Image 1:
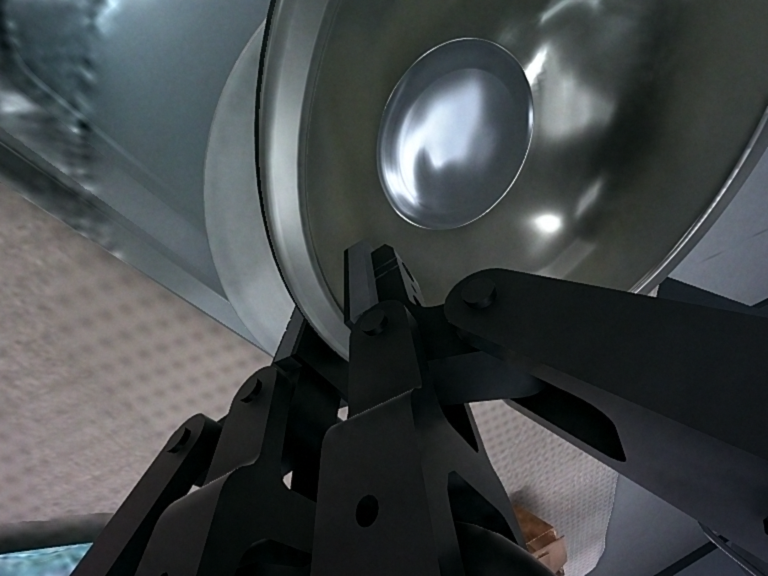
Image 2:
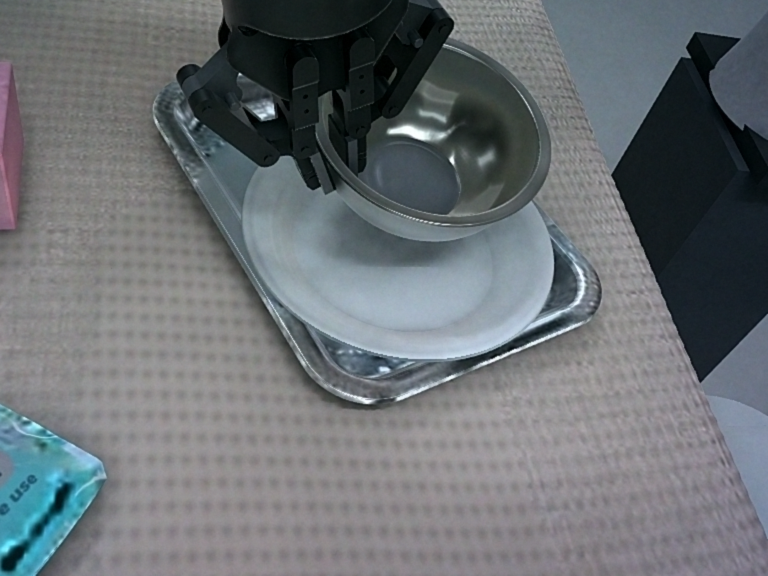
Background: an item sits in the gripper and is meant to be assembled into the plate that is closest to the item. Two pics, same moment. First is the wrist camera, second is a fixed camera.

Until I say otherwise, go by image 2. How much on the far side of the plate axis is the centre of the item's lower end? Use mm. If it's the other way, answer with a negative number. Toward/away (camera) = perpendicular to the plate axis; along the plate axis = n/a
+32.8

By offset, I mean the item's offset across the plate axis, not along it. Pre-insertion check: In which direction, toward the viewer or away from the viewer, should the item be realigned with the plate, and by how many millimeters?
Toward the viewer, 32.8 mm

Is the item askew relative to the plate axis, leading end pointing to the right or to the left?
left

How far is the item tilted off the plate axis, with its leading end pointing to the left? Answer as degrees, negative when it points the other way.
+3

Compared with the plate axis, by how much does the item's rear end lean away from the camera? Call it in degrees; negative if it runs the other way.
-8

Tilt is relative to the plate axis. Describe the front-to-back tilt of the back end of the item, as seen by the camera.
Leaning toward the camera
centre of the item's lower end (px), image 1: (457, 147)
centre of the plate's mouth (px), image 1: (446, 231)
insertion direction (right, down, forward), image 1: [-0.29, -0.41, 0.86]
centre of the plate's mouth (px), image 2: (403, 226)
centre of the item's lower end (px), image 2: (409, 179)
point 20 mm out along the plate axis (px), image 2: (412, 202)
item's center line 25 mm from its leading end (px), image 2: (420, 153)
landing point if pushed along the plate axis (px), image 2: (406, 187)
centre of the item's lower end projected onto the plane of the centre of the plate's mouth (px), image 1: (449, 147)

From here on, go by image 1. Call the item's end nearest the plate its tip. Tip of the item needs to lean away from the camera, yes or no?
Yes

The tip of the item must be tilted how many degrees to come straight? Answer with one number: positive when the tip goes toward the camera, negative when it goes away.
-4°
